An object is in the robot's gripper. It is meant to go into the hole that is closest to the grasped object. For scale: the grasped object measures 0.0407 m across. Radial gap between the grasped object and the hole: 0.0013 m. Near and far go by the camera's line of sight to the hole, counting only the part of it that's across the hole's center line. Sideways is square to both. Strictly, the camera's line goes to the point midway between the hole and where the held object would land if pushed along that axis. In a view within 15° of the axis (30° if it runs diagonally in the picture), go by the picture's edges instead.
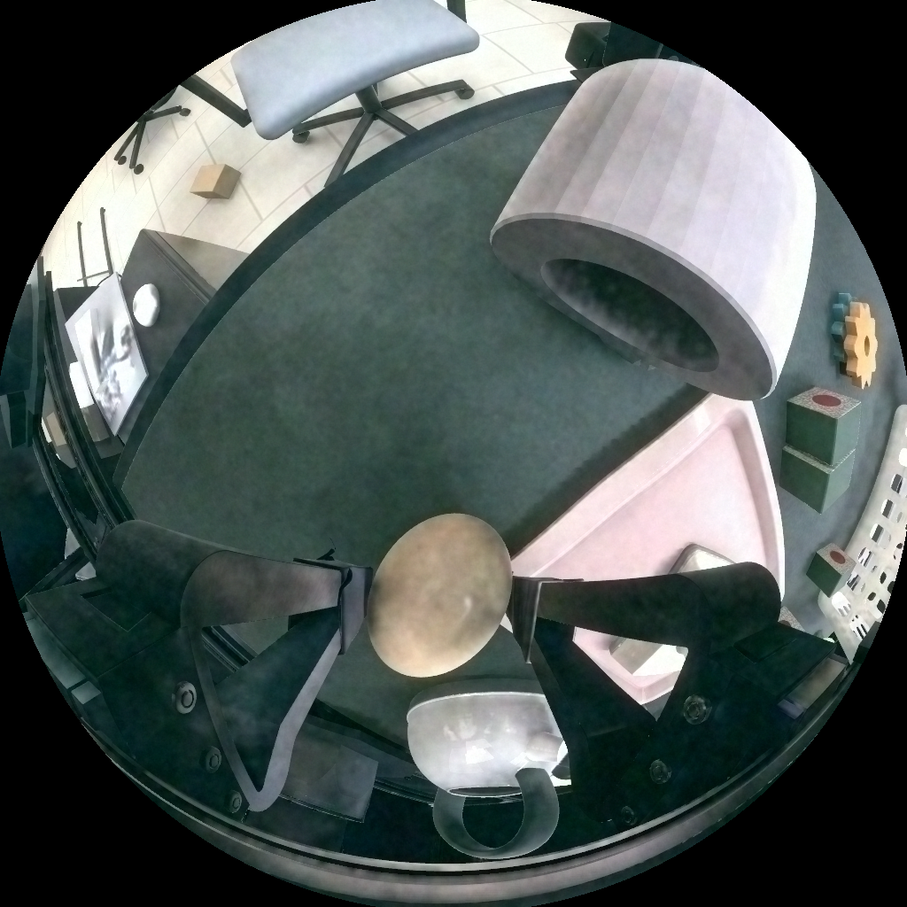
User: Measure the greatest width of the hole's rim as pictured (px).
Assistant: 202 px
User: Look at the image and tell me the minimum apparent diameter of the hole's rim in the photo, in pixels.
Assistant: 60 px
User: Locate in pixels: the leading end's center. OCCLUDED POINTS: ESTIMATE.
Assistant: (479, 521)
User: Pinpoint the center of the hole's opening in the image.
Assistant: (628, 318)
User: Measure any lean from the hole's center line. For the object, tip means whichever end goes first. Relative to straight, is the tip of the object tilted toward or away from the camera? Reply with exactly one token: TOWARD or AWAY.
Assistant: AWAY
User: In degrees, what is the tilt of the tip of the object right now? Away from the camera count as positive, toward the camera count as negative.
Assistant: +12°
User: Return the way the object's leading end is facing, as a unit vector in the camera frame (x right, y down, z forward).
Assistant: [0.43, -0.90, -0.12]
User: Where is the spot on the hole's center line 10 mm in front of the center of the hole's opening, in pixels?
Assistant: (609, 357)
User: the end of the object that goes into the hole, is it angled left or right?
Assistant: left
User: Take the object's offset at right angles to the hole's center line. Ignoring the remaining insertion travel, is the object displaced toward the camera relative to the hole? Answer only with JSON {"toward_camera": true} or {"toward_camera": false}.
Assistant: {"toward_camera": false}
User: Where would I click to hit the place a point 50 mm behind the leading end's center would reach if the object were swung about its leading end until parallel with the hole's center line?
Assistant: (414, 621)
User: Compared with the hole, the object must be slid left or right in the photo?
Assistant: Right
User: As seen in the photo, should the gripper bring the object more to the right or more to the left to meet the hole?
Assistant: It should bring it more to the right.
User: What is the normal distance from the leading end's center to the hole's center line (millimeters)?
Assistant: 12 mm
